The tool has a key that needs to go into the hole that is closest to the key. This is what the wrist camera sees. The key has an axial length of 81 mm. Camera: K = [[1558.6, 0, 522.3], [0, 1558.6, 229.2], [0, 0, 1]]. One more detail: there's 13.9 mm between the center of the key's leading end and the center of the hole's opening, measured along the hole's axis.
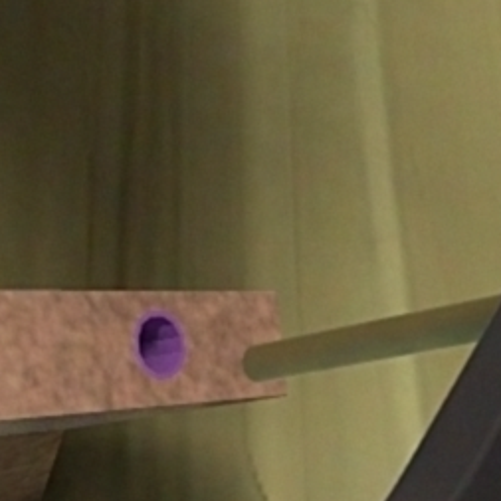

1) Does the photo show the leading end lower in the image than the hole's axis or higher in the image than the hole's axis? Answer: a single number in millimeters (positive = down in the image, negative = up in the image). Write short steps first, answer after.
Leading end at [256, 364], hole at [160, 344]
Gap along the axis ≈ 13.9 mm
Pushed straight in, it lands at [167, 378]
Its miss has a component of 34.7 px down in the image
Scale that way ≈ 8.35 px/mm
Offset = 34.7 / 8.35 = 4.2 mm
So: 4.2
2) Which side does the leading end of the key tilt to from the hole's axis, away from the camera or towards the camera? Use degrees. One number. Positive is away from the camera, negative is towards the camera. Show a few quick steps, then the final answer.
If it were straight, the key would be seen about 50° from end-on
It's seen about 43° from end-on
Its rear end leans 50 - 43 = 7° towards the camera, so its leading end points away from the camera
So: 7
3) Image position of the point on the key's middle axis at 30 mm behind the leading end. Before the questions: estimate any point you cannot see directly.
[451, 326]
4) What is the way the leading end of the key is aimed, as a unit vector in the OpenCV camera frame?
[-0.78, 0.18, 0.60]
